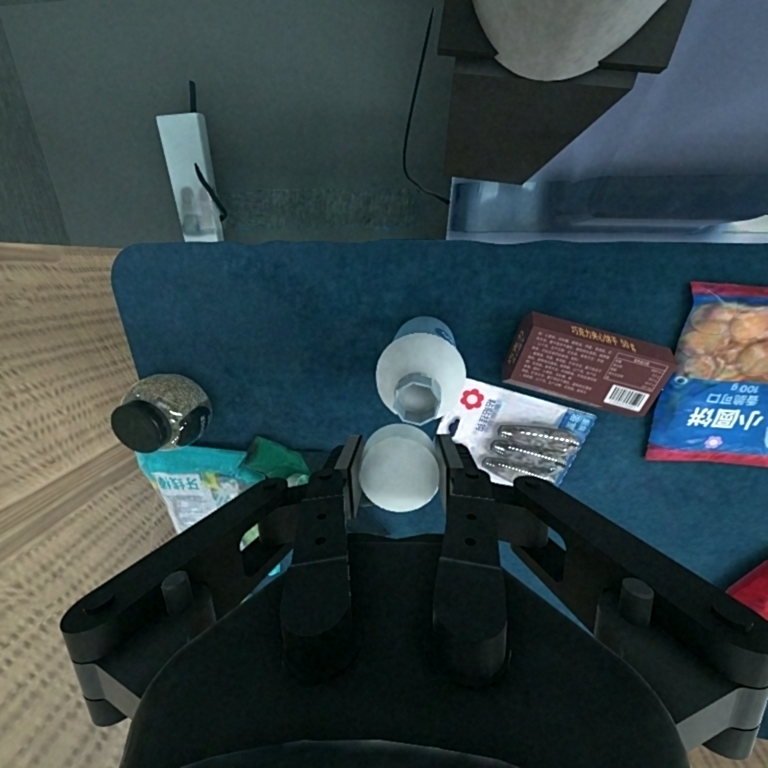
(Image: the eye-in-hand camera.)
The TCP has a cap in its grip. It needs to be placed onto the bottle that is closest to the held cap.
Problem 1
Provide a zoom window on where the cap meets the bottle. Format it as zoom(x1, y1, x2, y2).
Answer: zoom(300, 330, 480, 510)
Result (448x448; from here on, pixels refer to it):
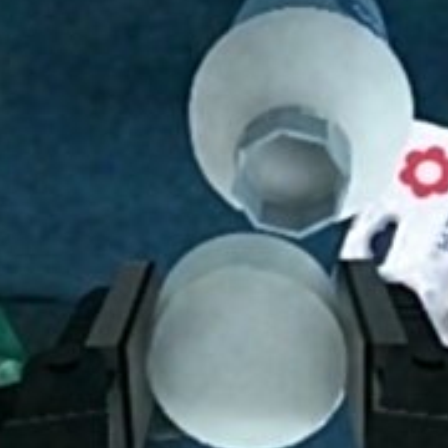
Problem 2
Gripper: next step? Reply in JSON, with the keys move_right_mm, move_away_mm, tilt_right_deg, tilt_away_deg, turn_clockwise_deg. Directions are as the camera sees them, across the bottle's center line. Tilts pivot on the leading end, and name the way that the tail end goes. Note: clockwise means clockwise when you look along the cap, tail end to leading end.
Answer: {"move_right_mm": 4.7, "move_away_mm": -6.8, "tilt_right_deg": -5, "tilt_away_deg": 11, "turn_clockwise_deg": 0}
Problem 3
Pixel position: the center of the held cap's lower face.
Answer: (247, 321)
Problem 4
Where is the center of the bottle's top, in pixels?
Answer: (289, 184)
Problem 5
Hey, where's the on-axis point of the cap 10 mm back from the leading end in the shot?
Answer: (247, 344)
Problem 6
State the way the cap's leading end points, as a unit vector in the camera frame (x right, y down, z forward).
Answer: [0.05, -0.19, 0.98]
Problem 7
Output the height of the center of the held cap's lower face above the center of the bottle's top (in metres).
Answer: 0.0500
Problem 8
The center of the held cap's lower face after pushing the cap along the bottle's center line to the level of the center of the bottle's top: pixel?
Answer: (268, 206)
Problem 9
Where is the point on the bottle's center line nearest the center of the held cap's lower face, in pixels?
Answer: (276, 296)
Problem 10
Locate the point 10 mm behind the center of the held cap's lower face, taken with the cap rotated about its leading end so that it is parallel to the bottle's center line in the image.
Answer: (242, 353)
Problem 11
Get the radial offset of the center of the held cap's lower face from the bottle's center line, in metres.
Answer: 0.0083
